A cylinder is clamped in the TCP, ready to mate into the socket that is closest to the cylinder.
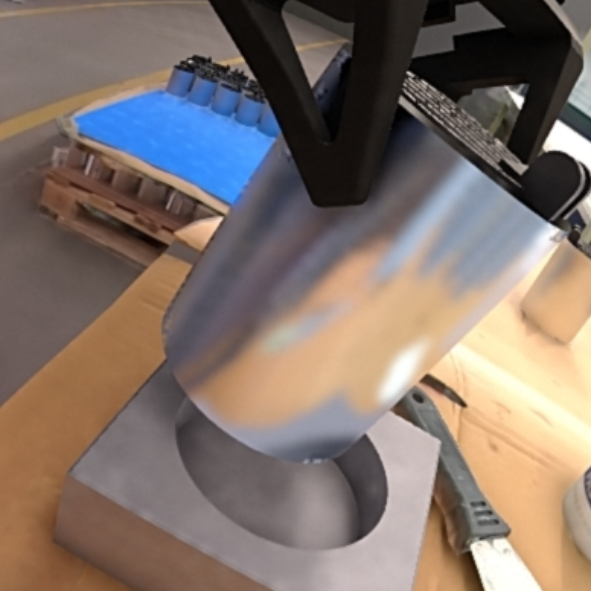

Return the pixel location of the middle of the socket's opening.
(287, 451)
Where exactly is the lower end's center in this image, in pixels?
(266, 367)
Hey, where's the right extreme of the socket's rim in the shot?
(386, 506)
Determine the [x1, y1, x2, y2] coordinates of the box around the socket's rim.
[176, 371, 387, 550]
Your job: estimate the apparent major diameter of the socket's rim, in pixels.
230 px
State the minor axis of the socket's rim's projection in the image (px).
155 px
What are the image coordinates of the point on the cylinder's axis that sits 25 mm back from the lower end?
(304, 320)
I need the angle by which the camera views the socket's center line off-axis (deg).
48 degrees
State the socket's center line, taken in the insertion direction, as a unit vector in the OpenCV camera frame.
[-0.40, 0.65, 0.65]
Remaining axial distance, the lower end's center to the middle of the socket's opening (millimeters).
19 mm
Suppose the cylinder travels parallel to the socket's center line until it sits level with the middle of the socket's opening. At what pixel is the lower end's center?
(248, 402)
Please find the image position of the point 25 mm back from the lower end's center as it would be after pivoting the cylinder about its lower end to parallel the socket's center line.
(293, 314)
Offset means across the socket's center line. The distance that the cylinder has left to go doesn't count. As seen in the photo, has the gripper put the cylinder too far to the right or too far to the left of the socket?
It has put it too far to the left.
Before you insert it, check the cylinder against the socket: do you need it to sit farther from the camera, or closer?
Closer
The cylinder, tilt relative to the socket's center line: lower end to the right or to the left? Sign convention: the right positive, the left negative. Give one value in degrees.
-9
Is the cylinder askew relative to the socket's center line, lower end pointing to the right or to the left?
left
